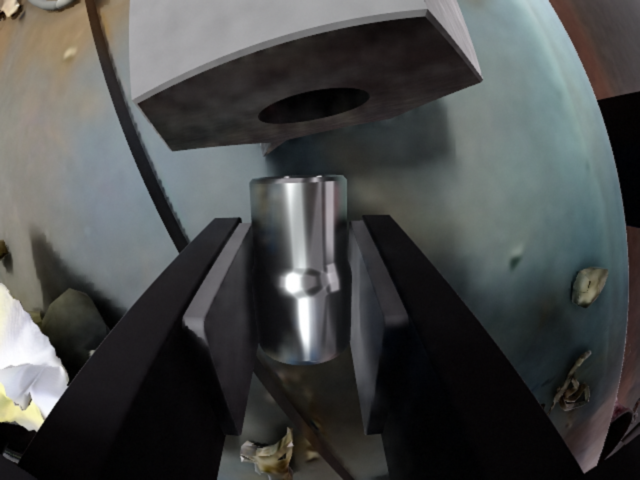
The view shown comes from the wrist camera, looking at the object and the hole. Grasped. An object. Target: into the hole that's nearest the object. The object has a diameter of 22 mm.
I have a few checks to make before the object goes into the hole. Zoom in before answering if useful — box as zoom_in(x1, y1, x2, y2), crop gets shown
zoom_in(100, 50, 470, 420)
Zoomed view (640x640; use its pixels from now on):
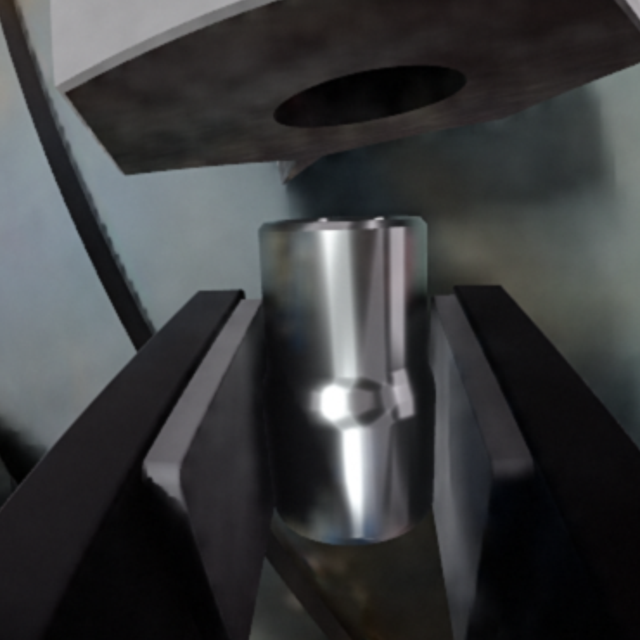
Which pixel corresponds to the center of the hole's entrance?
(370, 99)
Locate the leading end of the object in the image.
(341, 218)
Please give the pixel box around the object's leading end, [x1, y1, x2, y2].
[257, 215, 425, 223]
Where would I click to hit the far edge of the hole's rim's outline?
(370, 120)
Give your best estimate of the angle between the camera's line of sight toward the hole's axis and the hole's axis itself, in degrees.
75°
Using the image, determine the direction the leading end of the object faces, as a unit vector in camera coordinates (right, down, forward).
[-0.02, -0.97, -0.24]
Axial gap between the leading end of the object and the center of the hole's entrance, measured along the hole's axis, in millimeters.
14.0 mm
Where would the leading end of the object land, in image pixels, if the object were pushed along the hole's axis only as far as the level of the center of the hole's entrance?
(319, 105)
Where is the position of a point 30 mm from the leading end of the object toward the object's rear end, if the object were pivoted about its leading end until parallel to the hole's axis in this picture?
(390, 453)
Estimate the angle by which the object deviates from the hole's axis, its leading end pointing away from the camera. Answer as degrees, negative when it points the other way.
-4
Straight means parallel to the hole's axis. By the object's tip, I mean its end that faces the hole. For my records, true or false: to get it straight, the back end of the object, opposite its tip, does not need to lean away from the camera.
True
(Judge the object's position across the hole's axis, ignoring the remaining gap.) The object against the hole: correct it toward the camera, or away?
away
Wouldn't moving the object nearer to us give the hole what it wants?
No
